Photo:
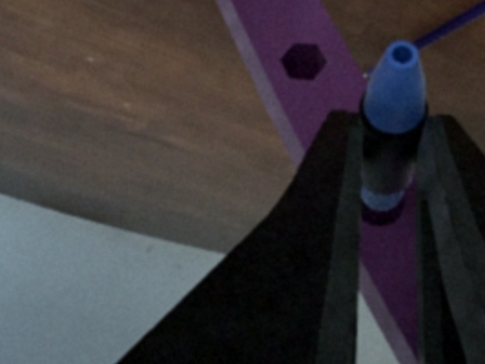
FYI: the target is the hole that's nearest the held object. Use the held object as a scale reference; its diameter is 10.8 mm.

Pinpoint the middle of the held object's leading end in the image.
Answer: (381, 191)
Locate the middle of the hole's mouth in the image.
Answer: (378, 200)
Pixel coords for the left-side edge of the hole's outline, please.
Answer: (352, 197)
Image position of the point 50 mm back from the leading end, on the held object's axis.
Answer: (400, 69)
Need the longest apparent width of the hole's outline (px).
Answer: 53 px
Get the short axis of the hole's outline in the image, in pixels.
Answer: 50 px
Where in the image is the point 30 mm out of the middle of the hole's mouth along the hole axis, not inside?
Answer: (385, 150)
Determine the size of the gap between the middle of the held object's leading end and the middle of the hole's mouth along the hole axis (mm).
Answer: 12.9 mm
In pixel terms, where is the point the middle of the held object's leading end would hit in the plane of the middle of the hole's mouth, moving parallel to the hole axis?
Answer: (378, 209)
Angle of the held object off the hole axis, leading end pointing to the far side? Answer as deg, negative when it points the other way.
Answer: -1
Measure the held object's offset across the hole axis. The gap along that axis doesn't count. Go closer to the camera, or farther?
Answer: Farther.
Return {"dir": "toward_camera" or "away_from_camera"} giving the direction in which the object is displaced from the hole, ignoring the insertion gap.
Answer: {"dir": "toward_camera"}
